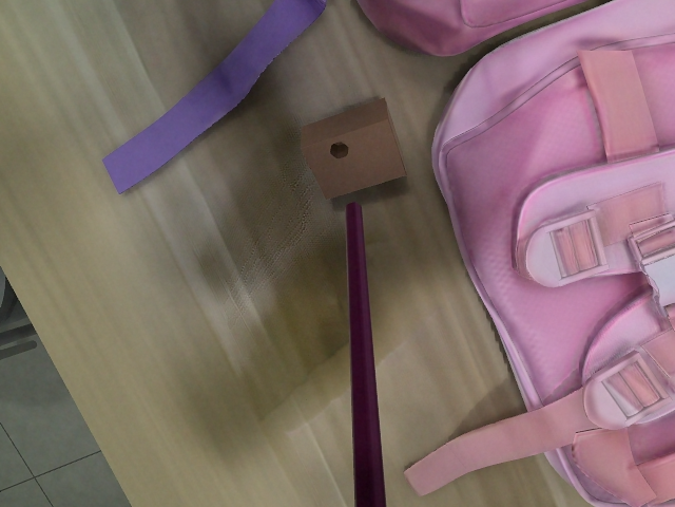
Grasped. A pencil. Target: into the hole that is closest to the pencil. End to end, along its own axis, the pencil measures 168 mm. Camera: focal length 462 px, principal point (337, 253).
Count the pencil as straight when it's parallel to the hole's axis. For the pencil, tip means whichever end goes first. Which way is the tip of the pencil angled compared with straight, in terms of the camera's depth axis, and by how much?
Away from the camera, 4°
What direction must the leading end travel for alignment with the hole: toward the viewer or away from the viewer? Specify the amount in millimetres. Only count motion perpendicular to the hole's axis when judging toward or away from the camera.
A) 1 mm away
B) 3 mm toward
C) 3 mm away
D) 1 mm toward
B
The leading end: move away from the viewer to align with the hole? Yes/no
No
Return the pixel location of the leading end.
(353, 208)
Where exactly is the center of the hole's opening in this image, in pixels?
(339, 150)
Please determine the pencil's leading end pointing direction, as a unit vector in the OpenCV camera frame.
[-0.01, -0.65, 0.76]
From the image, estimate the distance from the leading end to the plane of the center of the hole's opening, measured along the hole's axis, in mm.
45
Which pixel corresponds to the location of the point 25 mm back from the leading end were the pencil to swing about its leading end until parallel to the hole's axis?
(355, 245)
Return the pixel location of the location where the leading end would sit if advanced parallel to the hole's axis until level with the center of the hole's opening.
(350, 155)
